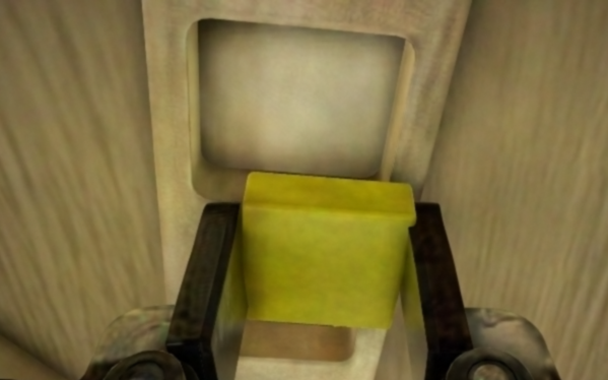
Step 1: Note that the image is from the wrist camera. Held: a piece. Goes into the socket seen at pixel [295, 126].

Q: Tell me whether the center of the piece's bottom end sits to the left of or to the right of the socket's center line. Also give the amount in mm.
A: 6 mm right
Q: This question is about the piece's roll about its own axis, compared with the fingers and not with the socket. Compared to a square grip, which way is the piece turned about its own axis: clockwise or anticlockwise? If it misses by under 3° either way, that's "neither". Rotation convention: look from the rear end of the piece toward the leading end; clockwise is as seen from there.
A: Clockwise
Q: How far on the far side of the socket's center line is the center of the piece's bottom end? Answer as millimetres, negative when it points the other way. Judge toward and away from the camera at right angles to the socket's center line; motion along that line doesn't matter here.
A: 24
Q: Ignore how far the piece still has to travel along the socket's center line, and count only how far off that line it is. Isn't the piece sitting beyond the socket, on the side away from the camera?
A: Yes
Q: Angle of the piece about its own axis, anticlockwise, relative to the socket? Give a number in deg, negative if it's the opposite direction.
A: 1
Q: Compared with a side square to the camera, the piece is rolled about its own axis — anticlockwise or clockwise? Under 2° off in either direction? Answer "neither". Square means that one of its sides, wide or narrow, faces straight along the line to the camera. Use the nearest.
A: Clockwise
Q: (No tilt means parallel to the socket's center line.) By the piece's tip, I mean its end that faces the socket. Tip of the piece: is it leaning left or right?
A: Right.
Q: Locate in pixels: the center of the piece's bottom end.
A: (323, 236)
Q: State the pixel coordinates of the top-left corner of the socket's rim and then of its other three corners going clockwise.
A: (185, 15), (421, 38), (382, 213), (191, 199)
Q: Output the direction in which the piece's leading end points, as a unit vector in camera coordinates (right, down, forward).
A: [0.03, -0.63, 0.78]
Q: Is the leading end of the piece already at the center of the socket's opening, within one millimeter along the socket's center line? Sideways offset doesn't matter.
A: No
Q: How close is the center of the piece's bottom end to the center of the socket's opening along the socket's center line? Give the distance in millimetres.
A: 4 mm
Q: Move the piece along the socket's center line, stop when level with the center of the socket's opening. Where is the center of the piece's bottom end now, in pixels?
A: (323, 225)
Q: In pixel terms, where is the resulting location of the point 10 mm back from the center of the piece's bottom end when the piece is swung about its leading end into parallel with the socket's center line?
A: (324, 270)
